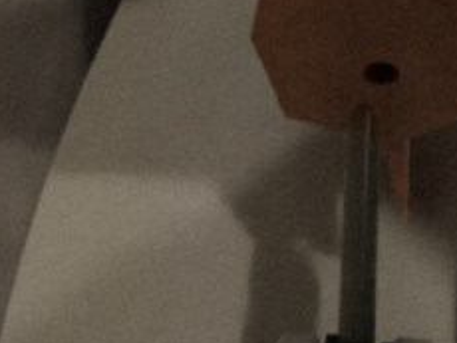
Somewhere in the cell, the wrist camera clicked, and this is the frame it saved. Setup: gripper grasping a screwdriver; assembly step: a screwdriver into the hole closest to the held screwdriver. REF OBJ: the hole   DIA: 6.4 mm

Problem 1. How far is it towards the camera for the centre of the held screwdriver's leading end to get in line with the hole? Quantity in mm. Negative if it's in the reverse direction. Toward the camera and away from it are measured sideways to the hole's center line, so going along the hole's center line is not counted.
+1.9
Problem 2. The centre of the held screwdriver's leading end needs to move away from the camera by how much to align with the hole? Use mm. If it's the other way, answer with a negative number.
-1.9
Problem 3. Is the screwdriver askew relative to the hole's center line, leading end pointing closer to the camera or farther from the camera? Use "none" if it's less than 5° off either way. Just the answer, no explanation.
none
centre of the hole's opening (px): [381, 73]
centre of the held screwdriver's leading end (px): [364, 92]
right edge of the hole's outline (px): [399, 74]
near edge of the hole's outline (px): [382, 62]
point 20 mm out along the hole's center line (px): [378, 162]
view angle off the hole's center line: 48.8°
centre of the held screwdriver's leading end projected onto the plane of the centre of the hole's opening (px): [365, 79]
